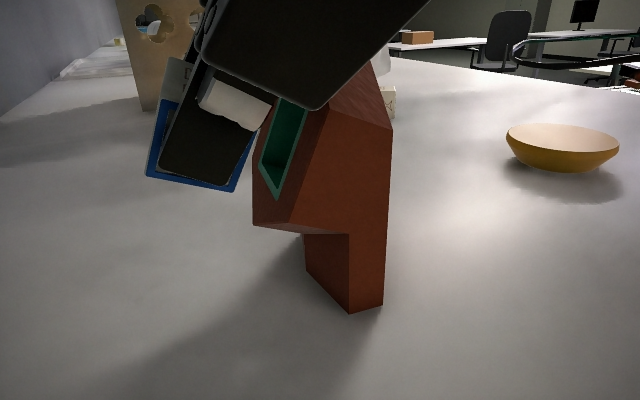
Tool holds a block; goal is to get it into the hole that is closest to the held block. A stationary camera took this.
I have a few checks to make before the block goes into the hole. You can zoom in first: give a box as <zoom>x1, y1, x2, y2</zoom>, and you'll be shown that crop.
<zoom>120, 50, 330, 260</zoom>
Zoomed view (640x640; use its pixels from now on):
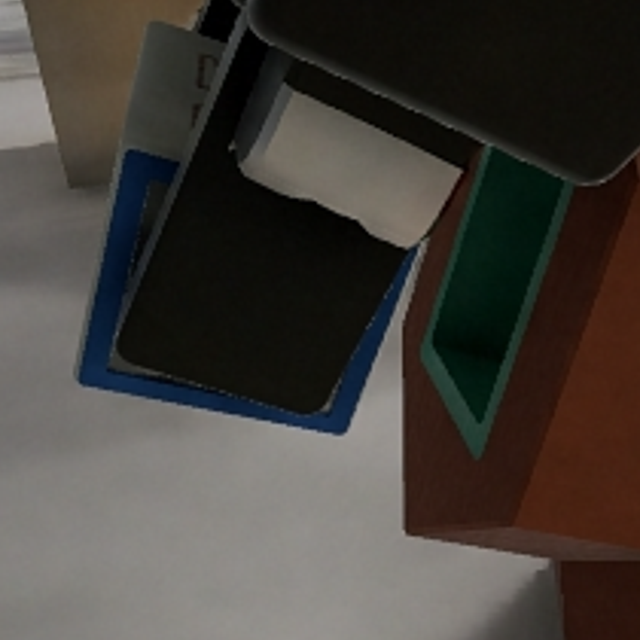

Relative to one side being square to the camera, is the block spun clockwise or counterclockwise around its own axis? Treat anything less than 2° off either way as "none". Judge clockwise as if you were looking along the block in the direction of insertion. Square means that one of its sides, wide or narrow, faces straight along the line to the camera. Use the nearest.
clockwise

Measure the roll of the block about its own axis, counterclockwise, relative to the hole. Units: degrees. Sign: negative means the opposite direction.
-18

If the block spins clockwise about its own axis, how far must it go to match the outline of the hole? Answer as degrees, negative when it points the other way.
-18

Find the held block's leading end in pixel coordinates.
[379, 267]

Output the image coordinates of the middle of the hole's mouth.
[489, 269]

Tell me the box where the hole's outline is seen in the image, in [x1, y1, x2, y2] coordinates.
[429, 128, 566, 428]

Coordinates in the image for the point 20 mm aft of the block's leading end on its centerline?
[206, 222]

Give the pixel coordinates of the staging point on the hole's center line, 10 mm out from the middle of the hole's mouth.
[413, 248]

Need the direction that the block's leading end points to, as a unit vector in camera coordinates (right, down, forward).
[0.89, 0.18, 0.43]

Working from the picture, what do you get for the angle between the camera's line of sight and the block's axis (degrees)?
78

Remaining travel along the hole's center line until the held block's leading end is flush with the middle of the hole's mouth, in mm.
13.7 mm

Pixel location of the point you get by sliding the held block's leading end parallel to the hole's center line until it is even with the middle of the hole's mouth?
[485, 296]
